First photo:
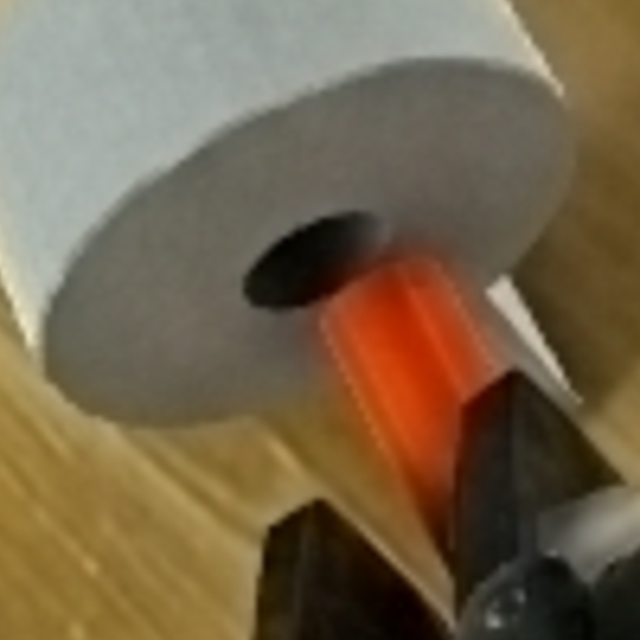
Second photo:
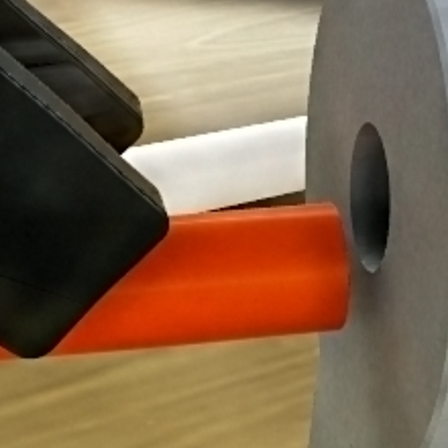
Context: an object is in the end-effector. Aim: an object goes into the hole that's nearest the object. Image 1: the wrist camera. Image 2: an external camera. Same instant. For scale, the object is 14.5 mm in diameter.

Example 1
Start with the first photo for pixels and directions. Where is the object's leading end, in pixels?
x=379, y=294

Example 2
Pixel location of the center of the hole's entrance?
x=317, y=262

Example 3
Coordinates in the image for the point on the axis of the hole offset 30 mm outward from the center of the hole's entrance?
x=438, y=497

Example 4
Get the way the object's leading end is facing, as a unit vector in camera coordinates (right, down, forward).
[-0.45, -0.83, 0.34]

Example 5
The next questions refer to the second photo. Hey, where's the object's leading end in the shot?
x=336, y=266

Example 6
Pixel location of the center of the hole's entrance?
x=369, y=196

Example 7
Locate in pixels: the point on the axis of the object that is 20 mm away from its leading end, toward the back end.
x=160, y=281

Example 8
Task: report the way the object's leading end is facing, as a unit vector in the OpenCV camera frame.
[0.96, -0.04, 0.28]

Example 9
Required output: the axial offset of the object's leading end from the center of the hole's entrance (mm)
4 mm

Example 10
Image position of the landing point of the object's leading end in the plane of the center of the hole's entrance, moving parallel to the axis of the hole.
x=366, y=264

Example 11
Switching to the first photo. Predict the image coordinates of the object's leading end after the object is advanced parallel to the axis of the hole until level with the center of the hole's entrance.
x=366, y=268

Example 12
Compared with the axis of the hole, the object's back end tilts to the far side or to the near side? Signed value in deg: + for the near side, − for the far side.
-3.9

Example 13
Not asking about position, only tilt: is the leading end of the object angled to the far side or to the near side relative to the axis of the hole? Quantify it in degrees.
Near side, 3.9°

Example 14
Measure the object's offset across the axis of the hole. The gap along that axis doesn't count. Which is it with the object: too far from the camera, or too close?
Too far from the camera, 7 mm.

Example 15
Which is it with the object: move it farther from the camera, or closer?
Move it closer to the camera, 7 mm.
